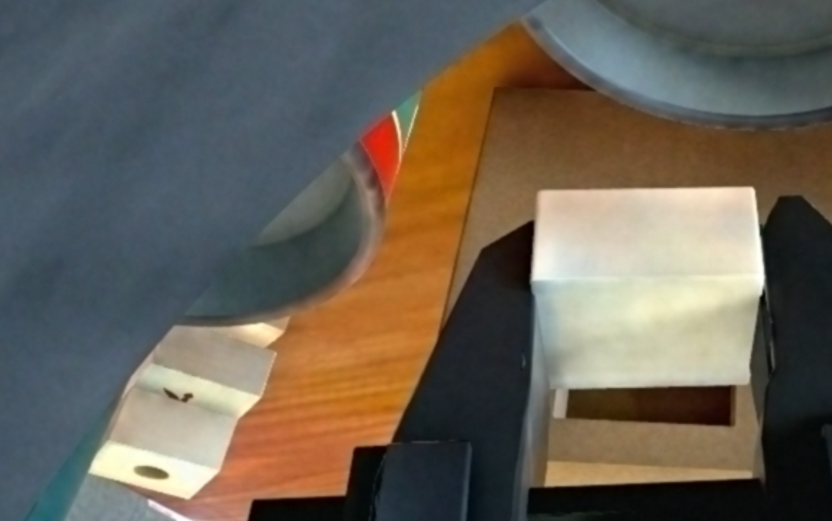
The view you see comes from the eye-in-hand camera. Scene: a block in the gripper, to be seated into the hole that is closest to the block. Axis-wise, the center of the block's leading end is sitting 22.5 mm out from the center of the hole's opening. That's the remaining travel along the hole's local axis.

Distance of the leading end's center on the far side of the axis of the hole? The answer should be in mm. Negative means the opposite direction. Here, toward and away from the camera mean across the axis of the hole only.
-5.6

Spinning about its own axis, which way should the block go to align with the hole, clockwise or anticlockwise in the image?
It should go clockwise.
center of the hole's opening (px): [647, 378]
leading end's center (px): [648, 343]
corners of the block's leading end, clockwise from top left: [552, 303], [741, 299], [749, 385], [547, 390]
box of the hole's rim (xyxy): [552, 333, 736, 426]
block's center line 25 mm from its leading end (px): [647, 250]
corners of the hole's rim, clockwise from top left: [563, 333], [736, 342], [735, 426], [552, 417]
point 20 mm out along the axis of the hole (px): [646, 320]
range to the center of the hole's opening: 18.3 cm
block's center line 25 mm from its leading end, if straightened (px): [647, 252]
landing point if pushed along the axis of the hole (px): [648, 408]
